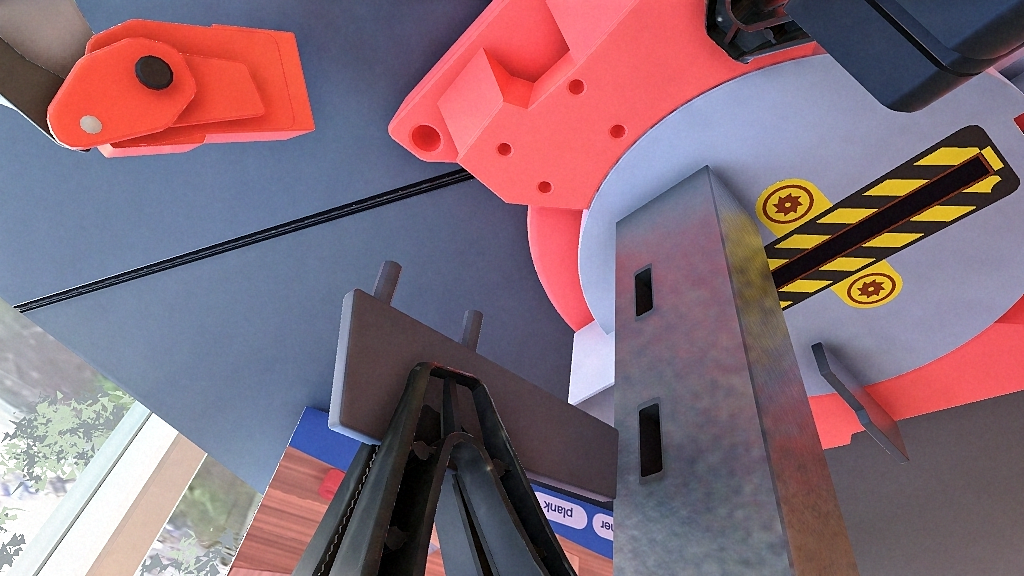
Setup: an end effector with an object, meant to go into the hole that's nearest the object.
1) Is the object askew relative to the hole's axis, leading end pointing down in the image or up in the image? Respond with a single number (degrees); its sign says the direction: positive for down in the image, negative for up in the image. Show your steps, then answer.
Leading end at (612, 465)
50 mm back along its center line: (419, 374)
If it were straight, that would be at (435, 336)
The difference has a component of 37.9 px down in the image
At about 5.84 px/mm, that's 37.9 / 5.84 = 6.5 mm
Its back end leans asin(6.5 / 50) = 7° that way, so its leading end points up in the image
So: -7

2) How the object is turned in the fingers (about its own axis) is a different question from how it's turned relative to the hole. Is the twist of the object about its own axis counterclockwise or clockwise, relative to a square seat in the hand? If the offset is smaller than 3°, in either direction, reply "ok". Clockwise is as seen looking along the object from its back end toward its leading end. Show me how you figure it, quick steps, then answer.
Across its leading end, its midline runs from (610, 502) to (613, 431)
Square in the fingers, that would run from (615, 501) to (608, 432)
So it's rolled about 10° clockwise
So: Clockwise

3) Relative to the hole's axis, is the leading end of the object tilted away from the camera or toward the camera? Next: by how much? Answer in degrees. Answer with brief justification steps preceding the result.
If it were straight, the object would be seen about 48° from end-on
It's seen about 44° from end-on
Its back end leans 48 - 44 = 4° toward the camera, so its leading end points away from the camera
So: Away, 4°

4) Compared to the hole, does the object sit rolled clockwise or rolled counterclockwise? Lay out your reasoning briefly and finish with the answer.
Across its leading end, its midline runs from (610, 502) to (613, 431)
Matched to the hole, that would run from (615, 501) to (609, 432)
So it's rolled about 9° clockwise
So: Clockwise
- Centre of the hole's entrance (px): (650, 438)
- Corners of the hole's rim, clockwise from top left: (638, 410), (658, 402), (662, 471), (640, 478)
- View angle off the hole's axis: 46°
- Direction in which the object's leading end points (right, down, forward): [0.74, 0.46, 0.49]
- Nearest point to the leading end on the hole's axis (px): (633, 425)
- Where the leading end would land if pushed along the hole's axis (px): (629, 478)
